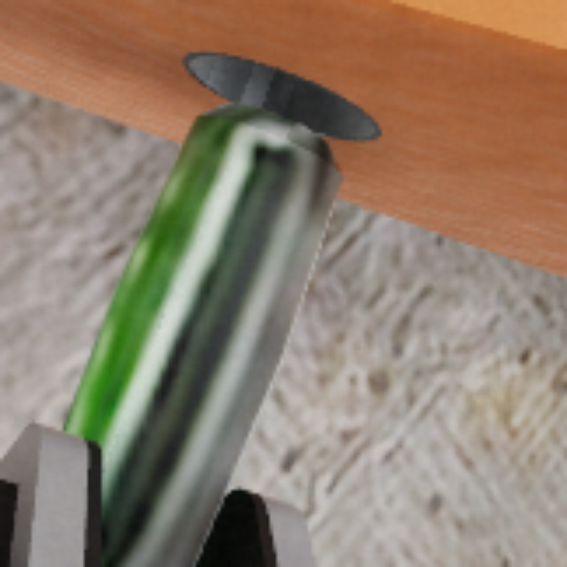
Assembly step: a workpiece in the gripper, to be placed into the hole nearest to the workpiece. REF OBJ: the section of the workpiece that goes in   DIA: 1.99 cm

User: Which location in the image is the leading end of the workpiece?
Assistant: (276, 126)
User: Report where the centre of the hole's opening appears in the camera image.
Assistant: (280, 99)
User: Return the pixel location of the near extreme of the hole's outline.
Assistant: (288, 74)
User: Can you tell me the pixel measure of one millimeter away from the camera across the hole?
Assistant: 2.0
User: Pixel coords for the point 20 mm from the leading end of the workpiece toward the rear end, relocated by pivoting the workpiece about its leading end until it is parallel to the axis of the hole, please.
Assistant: (217, 284)
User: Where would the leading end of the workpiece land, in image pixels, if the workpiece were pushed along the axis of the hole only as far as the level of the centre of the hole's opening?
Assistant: (284, 107)
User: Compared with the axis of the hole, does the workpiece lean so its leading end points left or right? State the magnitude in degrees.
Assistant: 1 degree right
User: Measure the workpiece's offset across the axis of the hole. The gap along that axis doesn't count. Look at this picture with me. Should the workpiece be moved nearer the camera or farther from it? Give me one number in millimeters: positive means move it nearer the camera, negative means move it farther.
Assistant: +3.0 mm
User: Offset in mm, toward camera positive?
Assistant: -3.0 mm
